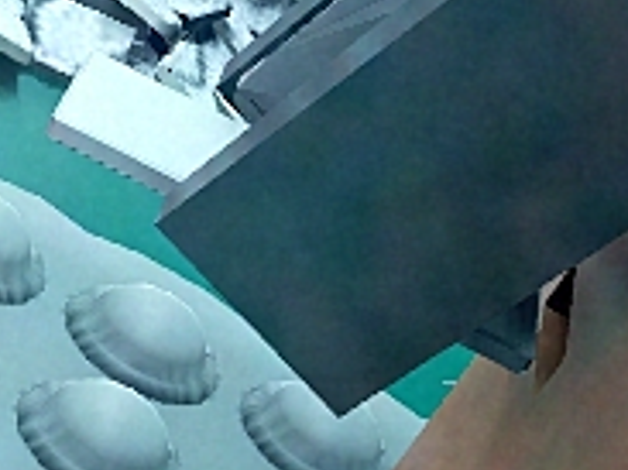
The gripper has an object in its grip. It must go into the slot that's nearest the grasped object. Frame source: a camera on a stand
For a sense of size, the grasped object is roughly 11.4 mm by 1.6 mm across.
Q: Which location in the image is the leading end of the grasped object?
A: (533, 325)
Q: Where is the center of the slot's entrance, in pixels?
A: (554, 329)
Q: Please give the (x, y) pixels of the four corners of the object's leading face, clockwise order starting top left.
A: (544, 275), (536, 358), (522, 379), (531, 295)
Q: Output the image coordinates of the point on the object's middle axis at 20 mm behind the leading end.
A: (243, 178)
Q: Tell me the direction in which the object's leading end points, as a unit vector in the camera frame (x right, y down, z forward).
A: [0.89, 0.45, 0.02]
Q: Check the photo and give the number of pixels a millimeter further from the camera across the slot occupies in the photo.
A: 3.4
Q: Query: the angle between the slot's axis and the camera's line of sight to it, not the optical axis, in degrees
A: 78°
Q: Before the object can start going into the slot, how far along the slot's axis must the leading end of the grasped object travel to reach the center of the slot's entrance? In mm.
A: 1.3 mm
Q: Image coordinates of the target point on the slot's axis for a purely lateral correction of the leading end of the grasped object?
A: (535, 318)
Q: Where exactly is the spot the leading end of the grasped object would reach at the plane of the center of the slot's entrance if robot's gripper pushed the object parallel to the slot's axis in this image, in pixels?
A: (552, 336)
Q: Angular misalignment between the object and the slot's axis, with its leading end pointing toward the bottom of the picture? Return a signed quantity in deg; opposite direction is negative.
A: -3
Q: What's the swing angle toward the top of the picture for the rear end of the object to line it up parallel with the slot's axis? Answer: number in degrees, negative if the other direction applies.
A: +3
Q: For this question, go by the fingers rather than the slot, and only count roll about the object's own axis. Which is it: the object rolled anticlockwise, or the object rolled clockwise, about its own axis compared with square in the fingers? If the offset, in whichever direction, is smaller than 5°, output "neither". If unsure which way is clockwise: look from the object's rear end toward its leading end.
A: neither
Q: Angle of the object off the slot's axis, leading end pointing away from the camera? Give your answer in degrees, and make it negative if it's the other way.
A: 0
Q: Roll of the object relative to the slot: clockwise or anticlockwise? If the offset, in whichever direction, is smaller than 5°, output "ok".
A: ok
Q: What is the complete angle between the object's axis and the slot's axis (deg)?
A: 3°
